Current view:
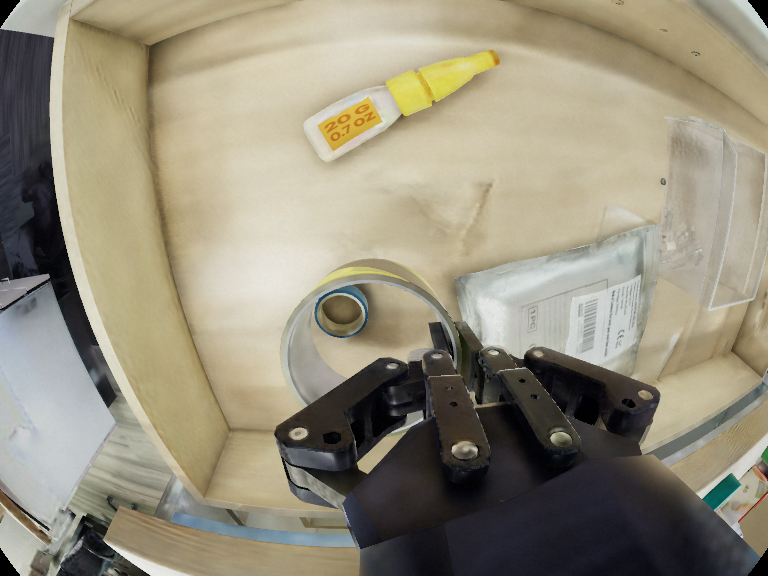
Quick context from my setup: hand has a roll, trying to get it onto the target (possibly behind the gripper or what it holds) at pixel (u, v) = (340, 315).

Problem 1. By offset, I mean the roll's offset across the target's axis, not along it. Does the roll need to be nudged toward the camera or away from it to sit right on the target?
Toward it
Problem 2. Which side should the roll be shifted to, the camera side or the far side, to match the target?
The camera side, 2.4 mm.
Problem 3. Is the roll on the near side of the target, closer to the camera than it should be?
No
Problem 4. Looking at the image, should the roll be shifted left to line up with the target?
Yes
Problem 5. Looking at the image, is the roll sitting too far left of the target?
No
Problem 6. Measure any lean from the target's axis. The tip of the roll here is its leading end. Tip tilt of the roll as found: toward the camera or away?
As found, the tip is tilted 10.6° away from the camera.
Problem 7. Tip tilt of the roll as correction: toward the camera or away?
As correction, the tip should be tilted 10.6° toward the camera.
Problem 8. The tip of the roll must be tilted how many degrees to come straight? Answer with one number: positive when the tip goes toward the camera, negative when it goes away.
+10.6°
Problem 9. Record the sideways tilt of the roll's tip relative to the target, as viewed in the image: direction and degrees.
Right, 3.5°
